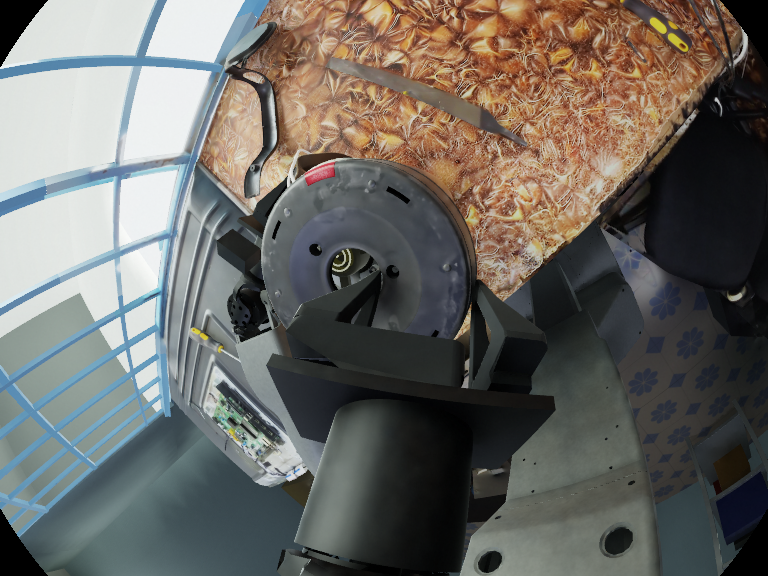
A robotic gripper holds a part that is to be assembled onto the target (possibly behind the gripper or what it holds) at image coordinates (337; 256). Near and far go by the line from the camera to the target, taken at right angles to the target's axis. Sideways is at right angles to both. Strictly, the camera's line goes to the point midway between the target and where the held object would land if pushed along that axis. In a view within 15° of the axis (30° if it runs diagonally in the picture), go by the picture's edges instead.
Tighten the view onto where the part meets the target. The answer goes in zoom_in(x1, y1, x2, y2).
zoom_in(220, 40, 520, 340)
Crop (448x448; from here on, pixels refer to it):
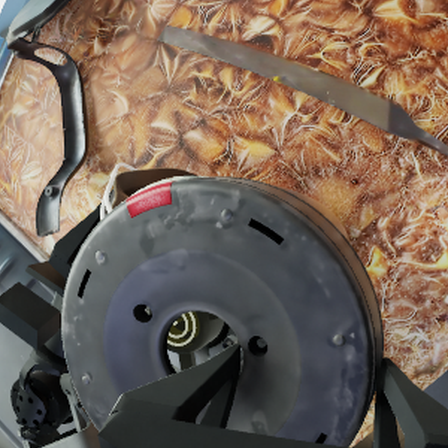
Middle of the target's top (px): (174, 322)
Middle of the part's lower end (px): (219, 340)
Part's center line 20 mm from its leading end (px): (202, 353)
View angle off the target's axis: 36°
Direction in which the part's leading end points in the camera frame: [0.33, -0.34, 0.88]
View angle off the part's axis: 28°
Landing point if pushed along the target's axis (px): (228, 334)

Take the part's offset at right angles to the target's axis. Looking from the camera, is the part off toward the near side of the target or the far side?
Near side

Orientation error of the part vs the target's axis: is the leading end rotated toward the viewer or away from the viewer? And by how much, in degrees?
Away, 4°

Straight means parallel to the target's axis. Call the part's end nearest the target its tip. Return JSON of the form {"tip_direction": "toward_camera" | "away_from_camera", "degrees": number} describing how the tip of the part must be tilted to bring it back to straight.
{"tip_direction": "toward_camera", "degrees": 4}
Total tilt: 4°
